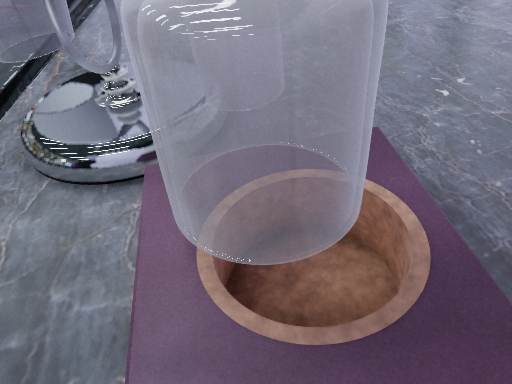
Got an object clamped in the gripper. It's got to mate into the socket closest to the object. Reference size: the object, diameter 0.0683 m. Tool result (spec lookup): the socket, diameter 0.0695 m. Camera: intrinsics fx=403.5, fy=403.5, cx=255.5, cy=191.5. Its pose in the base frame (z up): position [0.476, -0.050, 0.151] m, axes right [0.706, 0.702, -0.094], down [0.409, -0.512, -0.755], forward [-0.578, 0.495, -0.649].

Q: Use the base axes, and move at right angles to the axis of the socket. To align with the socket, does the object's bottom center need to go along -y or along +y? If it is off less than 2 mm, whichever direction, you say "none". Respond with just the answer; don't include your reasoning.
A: none
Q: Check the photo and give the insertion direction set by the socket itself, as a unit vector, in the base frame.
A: [0.00, 0.00, -1.00]
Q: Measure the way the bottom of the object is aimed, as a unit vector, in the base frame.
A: [-0.01, -0.03, -1.00]
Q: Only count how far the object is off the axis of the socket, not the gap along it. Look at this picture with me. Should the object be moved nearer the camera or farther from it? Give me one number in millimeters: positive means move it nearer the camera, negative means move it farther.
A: +13 mm
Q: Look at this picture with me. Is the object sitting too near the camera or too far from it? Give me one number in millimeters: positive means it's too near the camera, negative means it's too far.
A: -13 mm
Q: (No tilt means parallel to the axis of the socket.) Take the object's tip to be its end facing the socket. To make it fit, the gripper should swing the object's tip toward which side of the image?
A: Right
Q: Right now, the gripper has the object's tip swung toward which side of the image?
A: Left
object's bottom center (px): (266, 193)
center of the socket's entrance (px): (308, 238)
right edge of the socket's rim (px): (409, 233)
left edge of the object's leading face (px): (174, 197)
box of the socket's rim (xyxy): [211, 176, 412, 326]
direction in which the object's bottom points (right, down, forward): [0.07, 0.77, 0.64]
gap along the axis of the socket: 11 mm
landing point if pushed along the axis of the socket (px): (268, 214)
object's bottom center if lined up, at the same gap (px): (308, 216)
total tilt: 2°
